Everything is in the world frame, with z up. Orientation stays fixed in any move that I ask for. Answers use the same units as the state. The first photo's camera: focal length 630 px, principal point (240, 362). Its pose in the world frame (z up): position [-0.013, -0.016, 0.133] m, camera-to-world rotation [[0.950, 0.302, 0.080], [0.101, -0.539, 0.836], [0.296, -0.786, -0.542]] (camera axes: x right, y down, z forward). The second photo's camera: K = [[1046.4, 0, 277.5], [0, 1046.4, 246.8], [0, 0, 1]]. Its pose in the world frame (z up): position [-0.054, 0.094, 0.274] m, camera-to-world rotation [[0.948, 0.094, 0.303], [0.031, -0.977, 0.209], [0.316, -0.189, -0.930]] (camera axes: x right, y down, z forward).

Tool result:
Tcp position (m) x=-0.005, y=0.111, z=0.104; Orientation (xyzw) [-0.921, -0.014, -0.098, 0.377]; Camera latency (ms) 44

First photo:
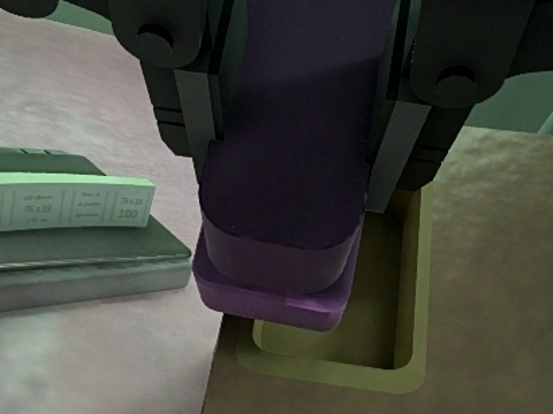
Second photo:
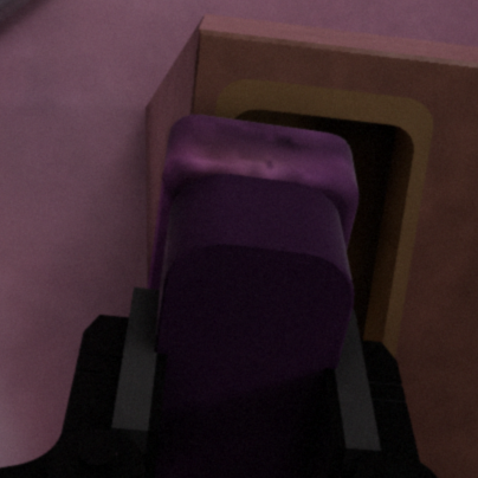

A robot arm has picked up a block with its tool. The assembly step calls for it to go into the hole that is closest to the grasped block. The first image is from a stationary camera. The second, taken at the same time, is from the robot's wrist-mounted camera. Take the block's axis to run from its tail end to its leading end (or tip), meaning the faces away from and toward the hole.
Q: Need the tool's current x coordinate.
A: -0.005 m

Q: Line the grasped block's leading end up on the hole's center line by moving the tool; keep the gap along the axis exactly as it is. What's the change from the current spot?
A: x=0.013, y=-0.004, z=0.001
